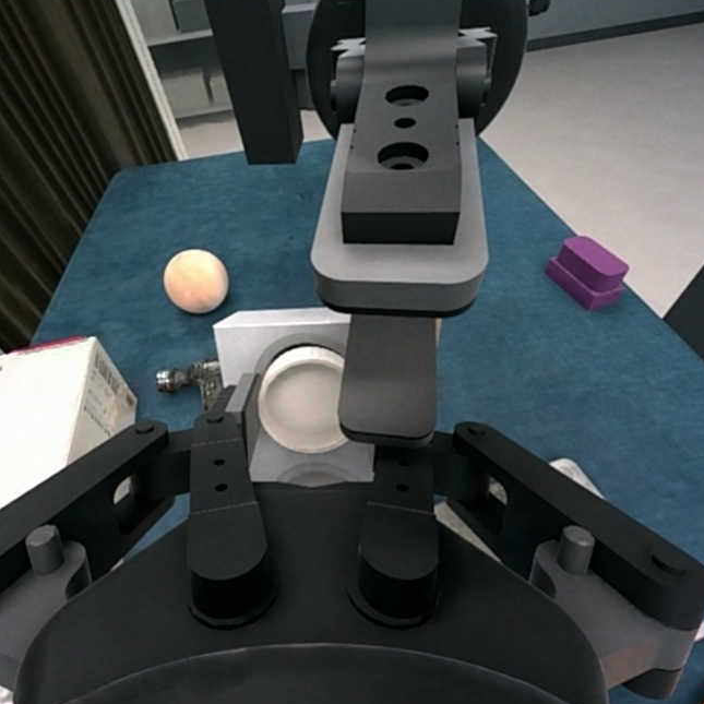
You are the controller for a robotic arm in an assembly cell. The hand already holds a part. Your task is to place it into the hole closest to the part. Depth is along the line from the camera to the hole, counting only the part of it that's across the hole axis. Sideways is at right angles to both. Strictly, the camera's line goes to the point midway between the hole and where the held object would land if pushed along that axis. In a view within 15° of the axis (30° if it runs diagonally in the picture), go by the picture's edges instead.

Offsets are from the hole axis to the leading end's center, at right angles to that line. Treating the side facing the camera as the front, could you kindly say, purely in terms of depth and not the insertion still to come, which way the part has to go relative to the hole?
Toward the back

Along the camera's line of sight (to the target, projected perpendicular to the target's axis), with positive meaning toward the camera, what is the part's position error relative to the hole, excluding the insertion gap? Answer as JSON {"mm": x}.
{"mm": 3.9}

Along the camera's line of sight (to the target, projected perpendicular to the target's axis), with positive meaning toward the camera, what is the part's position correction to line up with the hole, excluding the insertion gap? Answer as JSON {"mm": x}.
{"mm": -3.9}

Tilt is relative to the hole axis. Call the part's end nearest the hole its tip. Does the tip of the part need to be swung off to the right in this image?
Yes.

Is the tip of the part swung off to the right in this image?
No.

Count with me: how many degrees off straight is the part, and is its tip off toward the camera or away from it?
5.8 degrees, away from the camera.
